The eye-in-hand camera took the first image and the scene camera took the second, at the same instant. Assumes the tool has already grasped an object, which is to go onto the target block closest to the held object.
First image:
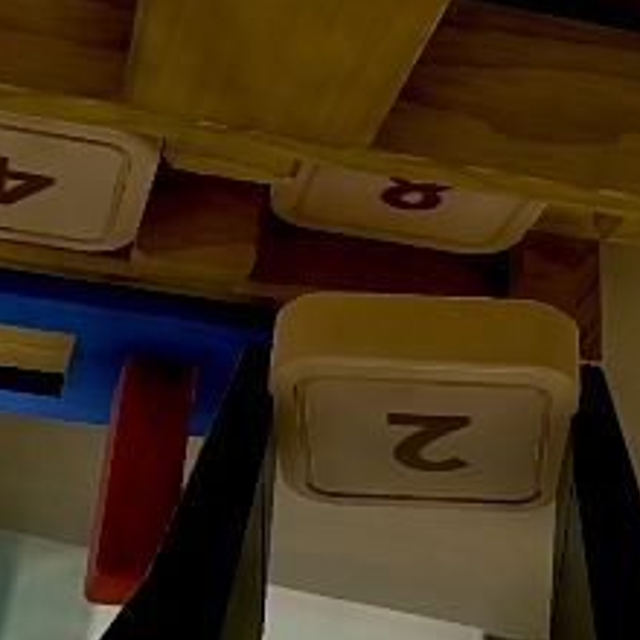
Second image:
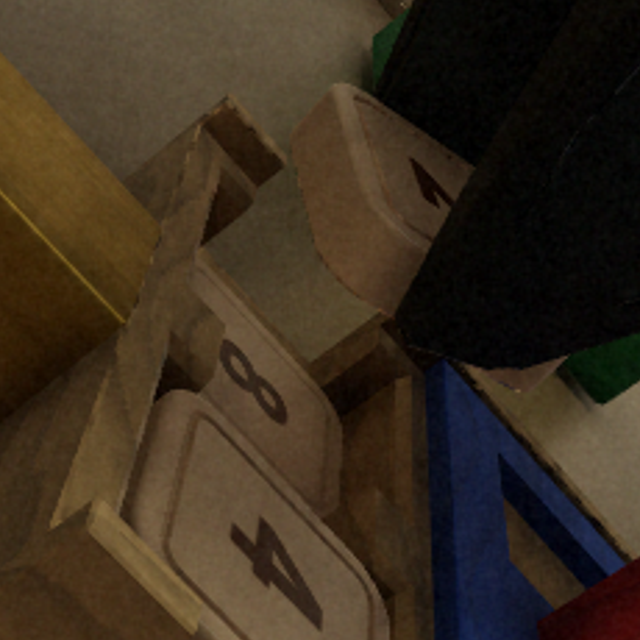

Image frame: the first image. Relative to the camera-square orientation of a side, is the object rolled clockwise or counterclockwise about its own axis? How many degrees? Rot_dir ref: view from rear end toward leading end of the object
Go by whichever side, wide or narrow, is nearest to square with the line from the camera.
Counterclockwise, 1.4 deg
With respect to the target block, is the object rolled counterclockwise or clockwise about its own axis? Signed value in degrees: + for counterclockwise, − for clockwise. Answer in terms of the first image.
16.4
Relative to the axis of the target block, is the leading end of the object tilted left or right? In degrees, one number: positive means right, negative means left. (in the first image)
0.5
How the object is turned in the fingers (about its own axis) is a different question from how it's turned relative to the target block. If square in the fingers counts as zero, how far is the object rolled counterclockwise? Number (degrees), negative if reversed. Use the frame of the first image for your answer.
2.2
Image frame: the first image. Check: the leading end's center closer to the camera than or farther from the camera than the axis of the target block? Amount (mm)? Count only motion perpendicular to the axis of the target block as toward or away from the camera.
Farther, 0.2 mm
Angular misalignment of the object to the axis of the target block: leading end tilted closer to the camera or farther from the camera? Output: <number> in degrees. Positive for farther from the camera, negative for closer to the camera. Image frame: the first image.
10.9
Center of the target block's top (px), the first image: (419, 189)
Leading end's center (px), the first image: (427, 374)
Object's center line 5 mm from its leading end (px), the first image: (424, 420)
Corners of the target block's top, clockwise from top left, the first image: (315, 100), (598, 151), (505, 262), (259, 223)
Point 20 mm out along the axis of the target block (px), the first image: (409, 374)
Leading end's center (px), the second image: (407, 260)
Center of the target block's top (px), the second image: (254, 382)
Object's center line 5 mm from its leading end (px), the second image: (441, 225)
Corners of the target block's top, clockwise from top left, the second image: (178, 230), (347, 414), (340, 553), (140, 343)
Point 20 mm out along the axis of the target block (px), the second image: (410, 267)
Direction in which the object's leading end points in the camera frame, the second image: [-0.62, 0.67, 0.41]
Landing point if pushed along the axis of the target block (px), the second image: (254, 374)
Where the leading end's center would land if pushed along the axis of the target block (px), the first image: (435, 191)
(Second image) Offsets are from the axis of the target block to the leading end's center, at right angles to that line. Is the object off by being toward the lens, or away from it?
Away from the lens, 1.5 mm.
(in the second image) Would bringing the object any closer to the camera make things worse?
No
